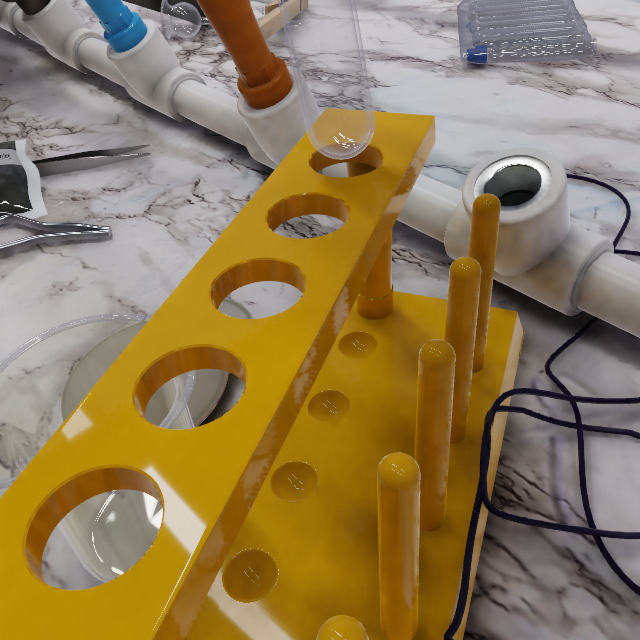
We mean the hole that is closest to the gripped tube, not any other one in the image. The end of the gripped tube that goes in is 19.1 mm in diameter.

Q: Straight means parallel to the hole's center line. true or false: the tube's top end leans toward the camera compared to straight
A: false

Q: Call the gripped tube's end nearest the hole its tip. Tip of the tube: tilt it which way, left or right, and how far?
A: 7° to the left

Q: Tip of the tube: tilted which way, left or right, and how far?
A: 7° to the right

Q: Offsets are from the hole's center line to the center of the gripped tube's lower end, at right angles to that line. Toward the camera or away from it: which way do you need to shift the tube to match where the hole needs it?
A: Away

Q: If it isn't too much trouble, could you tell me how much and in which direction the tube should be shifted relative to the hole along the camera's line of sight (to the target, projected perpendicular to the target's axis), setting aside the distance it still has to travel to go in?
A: 5.9 mm away from the camera

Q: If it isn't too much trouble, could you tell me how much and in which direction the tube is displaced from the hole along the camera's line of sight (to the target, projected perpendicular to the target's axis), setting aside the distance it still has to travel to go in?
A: 5.9 mm toward the camera
